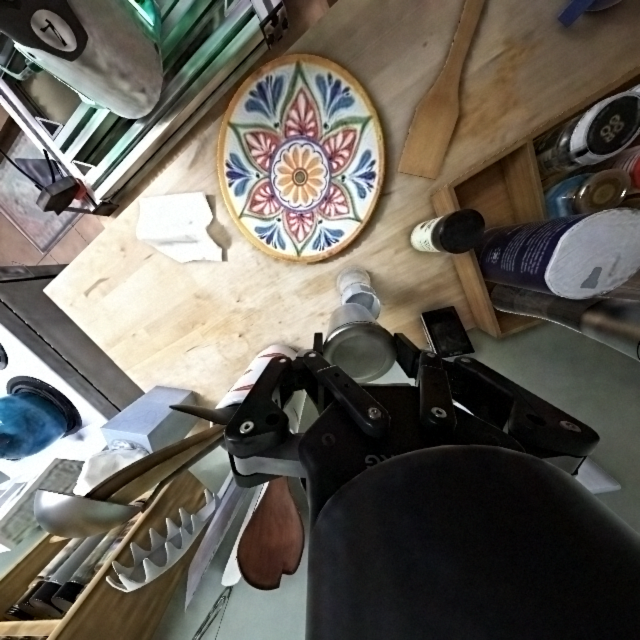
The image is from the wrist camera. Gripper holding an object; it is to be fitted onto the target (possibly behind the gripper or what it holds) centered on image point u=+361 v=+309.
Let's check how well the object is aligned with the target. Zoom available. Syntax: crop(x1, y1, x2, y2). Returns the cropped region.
crop(310, 260, 420, 370)
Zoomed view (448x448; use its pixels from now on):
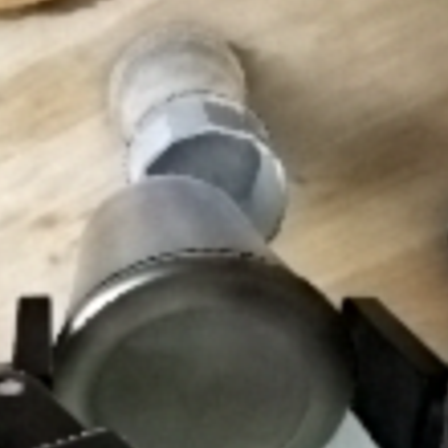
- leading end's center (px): (163, 252)
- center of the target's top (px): (210, 201)
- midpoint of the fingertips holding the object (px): (187, 325)
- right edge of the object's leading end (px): (249, 232)
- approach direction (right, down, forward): [0.11, -0.35, 0.93]

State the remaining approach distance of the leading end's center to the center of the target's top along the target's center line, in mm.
Can't tell exactly from this far: about 0 to 17 mm. A closer look would help.
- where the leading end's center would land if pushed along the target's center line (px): (162, 247)

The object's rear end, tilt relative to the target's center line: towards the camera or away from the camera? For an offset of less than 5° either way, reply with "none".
away

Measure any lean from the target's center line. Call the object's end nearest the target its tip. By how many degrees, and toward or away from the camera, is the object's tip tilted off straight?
9 degrees, toward the camera.

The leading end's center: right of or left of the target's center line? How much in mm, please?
left, 15.5 mm

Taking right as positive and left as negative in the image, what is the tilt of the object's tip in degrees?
-3°

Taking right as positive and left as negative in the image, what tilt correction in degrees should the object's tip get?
3°

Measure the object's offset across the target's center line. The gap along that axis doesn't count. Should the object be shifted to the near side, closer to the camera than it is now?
Yes

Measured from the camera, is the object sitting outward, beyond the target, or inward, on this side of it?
Outward
